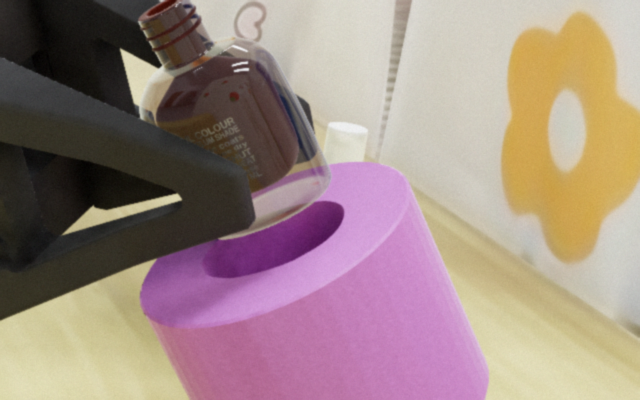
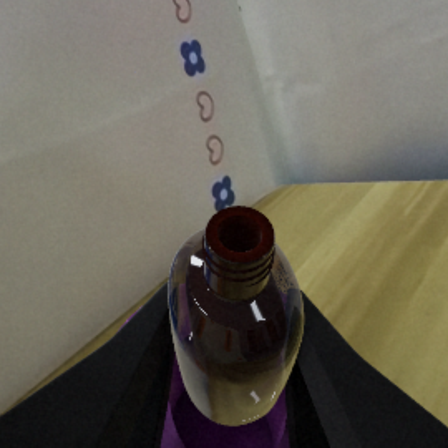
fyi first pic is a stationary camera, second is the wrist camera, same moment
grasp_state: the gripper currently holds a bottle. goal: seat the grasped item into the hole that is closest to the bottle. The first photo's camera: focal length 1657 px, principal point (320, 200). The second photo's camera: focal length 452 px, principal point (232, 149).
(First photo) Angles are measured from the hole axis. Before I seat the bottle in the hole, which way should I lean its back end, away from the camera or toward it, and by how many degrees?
Toward the camera, by 4 degrees.
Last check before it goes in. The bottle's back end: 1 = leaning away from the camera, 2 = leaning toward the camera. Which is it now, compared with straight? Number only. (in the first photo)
1
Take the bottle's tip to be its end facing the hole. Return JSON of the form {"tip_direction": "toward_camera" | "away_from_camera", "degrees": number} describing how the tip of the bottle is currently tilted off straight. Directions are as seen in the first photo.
{"tip_direction": "toward_camera", "degrees": 4}
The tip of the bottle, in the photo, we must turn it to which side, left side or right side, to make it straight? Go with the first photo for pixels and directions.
left
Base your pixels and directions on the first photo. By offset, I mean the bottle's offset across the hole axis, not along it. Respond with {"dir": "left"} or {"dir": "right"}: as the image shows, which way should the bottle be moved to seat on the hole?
{"dir": "left"}
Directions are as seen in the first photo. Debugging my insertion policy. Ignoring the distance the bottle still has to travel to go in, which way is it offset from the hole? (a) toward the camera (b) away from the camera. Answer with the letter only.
a
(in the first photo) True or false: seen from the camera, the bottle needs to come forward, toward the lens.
False
